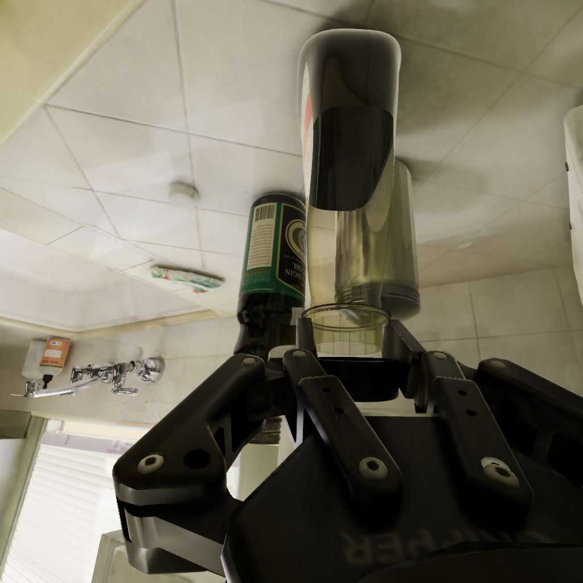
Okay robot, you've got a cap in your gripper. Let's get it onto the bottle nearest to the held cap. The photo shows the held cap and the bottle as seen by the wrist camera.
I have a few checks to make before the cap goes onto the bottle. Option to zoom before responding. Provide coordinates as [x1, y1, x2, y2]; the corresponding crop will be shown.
[290, 310, 440, 460]
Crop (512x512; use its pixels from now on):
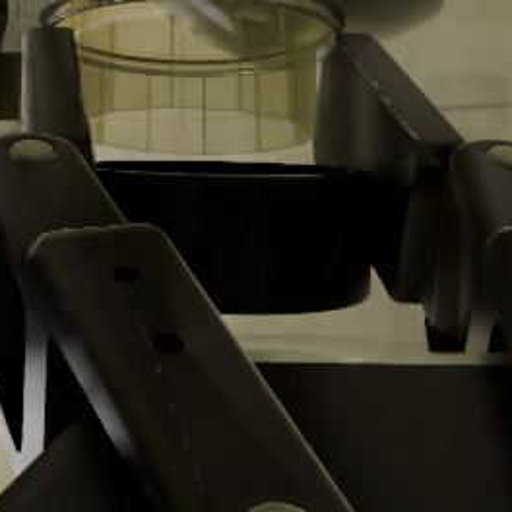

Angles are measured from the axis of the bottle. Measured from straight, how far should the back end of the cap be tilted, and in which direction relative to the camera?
12°, toward the camera
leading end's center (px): (213, 166)
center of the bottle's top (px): (189, 133)
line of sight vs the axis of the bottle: 79 deg
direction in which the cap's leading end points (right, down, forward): [0.02, -0.99, 0.15]
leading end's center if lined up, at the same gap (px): (189, 171)
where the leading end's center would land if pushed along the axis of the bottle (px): (212, 127)
